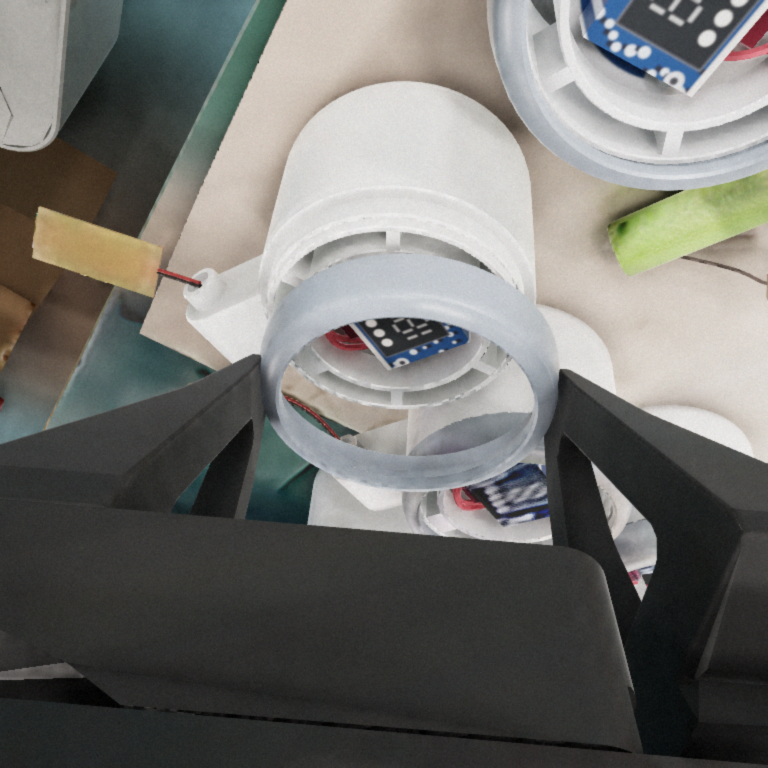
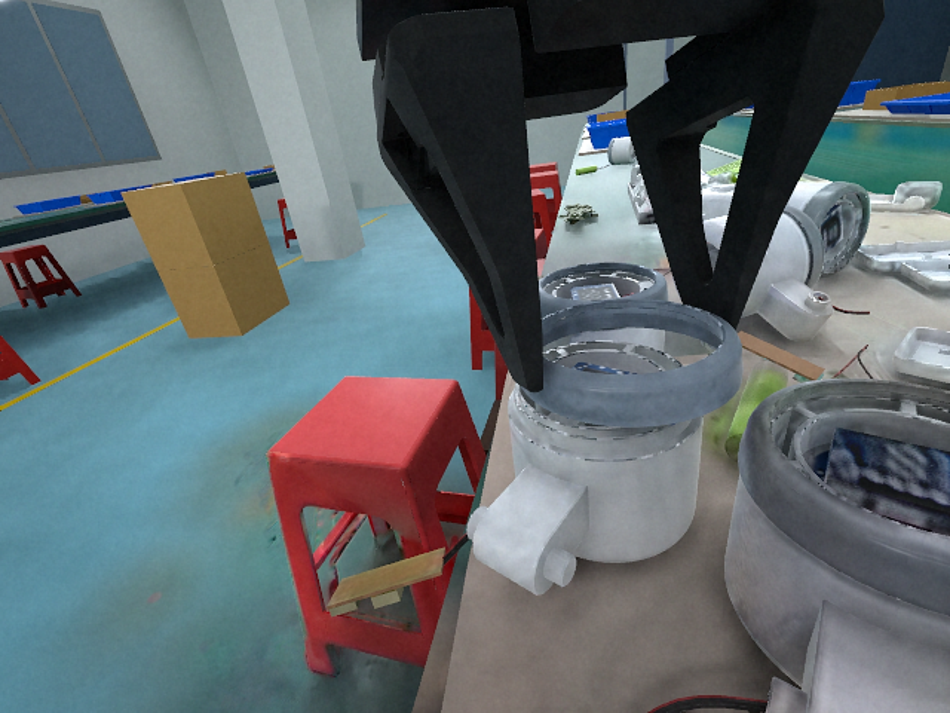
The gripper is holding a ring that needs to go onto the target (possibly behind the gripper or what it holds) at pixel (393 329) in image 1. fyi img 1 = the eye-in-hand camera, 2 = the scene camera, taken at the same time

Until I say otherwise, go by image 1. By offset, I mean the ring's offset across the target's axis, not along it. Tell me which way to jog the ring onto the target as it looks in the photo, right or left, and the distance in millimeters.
Left, 4 millimeters
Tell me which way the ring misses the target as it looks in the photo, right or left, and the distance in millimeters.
Right, 4 millimeters
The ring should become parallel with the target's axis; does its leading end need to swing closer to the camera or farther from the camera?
closer
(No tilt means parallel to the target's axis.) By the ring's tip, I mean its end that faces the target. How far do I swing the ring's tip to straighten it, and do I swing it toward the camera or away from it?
1.5°, toward the camera
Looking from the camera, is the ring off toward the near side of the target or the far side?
Far side
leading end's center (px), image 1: (408, 370)
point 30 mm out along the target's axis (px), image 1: (382, 449)
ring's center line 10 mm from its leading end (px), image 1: (405, 407)
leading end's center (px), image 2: (622, 367)
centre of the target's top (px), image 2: (599, 377)
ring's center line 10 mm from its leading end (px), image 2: (621, 335)
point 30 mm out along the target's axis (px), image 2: (598, 283)
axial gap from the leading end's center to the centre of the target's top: 5 mm
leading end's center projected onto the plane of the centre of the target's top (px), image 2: (621, 382)
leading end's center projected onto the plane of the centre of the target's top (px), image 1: (410, 351)
